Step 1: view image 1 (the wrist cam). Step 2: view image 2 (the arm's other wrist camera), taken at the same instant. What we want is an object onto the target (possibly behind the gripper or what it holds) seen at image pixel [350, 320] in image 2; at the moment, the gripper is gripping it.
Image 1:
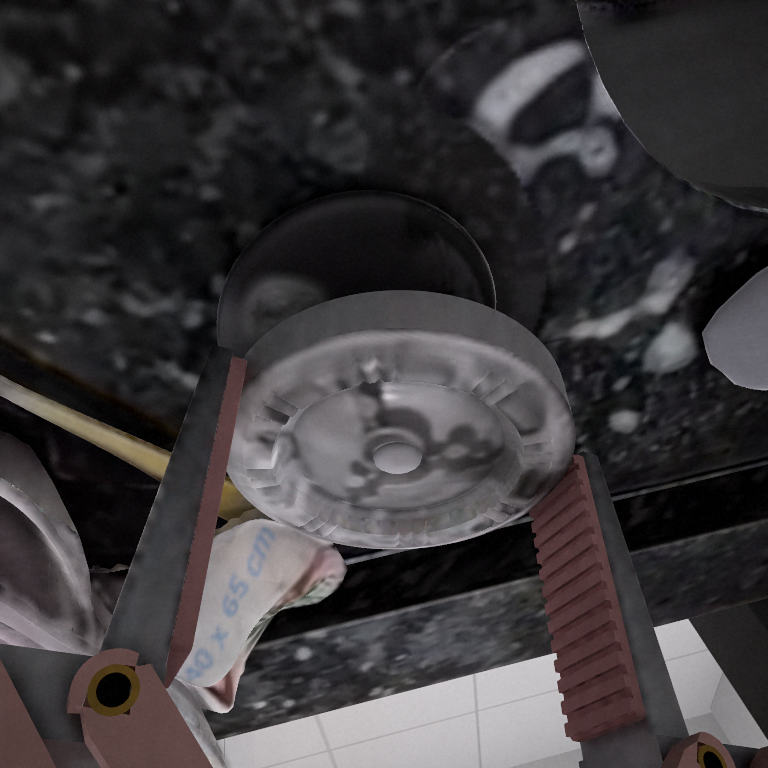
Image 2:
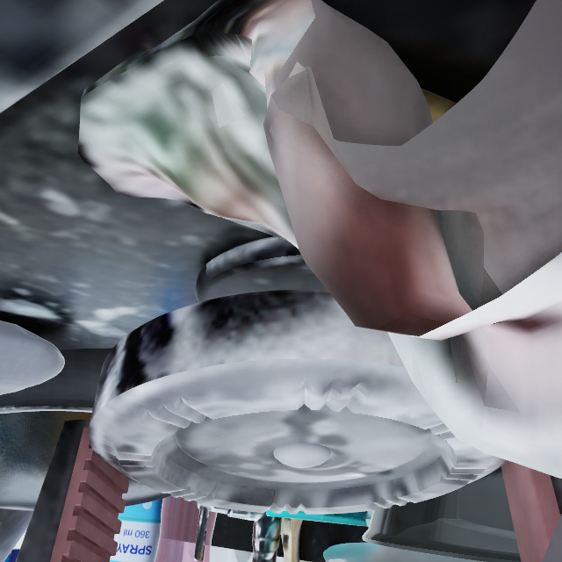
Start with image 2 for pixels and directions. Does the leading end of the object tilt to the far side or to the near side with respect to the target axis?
far side

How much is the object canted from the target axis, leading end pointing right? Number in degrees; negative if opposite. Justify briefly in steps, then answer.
Leading end at (301, 398)
10 mm back along its center line: (302, 448)
If it were straight, that would be at (298, 450)
The difference has a component of 4.3 px right
At about 5.24 px/mm, that's 4.3 / 5.24 = 0.8 mm
Its rear end leans asin(0.8 / 10) = 5° that way, so its leading end points left
So: -5

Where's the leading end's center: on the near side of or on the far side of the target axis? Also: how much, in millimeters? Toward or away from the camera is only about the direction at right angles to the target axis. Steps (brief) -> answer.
Image 2: leading end at (301, 398), target at (350, 320)
Image 1: leading end at (396, 420), target at (363, 335)
Let g be the gap along the axis, d the offset away from image 2's camera, and s the offset to the right in image 2
s ≈ -9.3 mm
In image 2 it looks 16.1 mm out along the axis: 0.95 g + 0.3 d + 0.01 s = 16.1
In image 1 it looks 21.3 mm out along the axis: 0.54 g - 0.62 d - 0.56 s = 21.3
Solving: g = 19.8 mm, d = -8.7 mm
So: near side, 8.7 mm
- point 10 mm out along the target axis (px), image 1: (370, 357)
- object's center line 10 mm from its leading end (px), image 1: (397, 454)
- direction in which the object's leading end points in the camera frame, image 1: [-0.01, -0.72, 0.69]
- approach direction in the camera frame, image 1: [-0.20, -0.58, 0.79]
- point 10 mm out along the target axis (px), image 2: (348, 363)
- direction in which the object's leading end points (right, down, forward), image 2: [0.01, -0.81, 0.58]
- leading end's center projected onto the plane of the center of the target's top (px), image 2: (308, 305)
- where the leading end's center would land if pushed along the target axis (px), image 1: (380, 373)

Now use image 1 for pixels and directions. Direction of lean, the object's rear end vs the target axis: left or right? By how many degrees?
left, 13°
